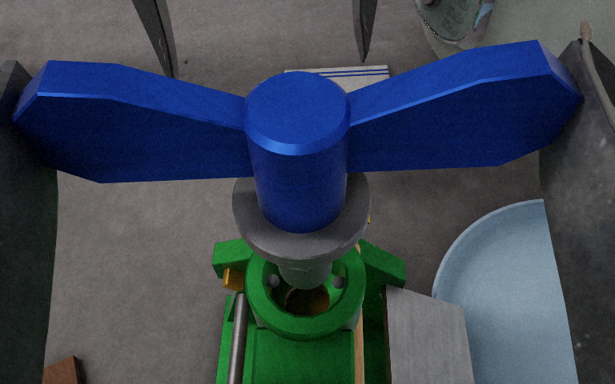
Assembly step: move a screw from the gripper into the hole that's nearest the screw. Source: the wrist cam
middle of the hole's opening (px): (305,275)
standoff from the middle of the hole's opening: 9.7 mm
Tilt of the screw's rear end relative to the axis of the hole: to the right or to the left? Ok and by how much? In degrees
0.1 deg right
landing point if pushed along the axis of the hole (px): (306,282)
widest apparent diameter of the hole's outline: 82 px
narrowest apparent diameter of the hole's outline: 76 px
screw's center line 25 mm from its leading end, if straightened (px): (302,210)
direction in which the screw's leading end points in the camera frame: [0.02, 0.54, 0.84]
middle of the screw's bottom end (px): (305,266)
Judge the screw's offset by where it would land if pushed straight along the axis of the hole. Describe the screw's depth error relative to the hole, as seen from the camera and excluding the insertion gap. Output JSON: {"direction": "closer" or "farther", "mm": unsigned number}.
{"direction": "closer", "mm": 2.0}
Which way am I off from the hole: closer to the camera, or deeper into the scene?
Closer to the camera.
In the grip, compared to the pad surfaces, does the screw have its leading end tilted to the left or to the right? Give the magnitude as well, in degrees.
0.6 deg right
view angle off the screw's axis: 23.7 deg
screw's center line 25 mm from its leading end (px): (302,210)
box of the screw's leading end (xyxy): [279, 242, 332, 292]
